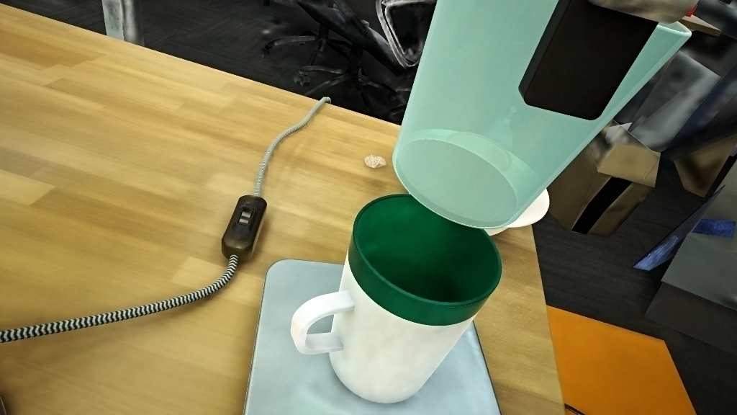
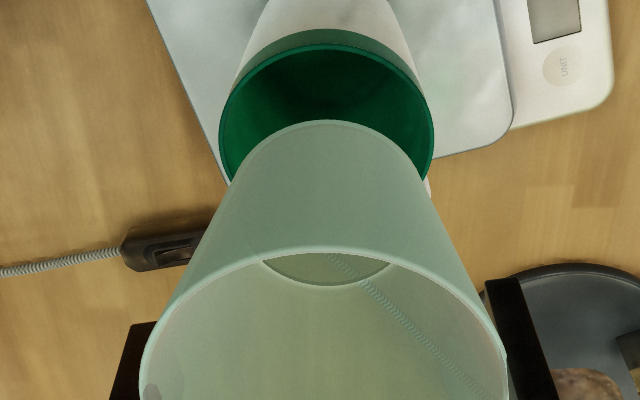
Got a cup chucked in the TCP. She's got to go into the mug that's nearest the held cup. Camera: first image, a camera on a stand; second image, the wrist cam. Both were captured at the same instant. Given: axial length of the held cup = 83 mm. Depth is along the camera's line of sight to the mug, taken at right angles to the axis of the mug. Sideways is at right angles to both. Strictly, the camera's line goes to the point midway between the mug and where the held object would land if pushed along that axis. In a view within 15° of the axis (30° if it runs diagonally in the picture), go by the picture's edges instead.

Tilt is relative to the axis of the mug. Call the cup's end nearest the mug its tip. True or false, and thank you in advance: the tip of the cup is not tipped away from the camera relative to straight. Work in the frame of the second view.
False
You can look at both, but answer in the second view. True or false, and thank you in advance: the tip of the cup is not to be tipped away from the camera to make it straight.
True
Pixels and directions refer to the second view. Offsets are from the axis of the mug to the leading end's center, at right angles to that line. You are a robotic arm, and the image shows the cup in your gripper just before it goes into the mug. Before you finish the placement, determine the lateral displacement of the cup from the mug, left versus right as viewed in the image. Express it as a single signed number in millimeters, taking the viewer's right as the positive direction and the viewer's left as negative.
+0.7 mm
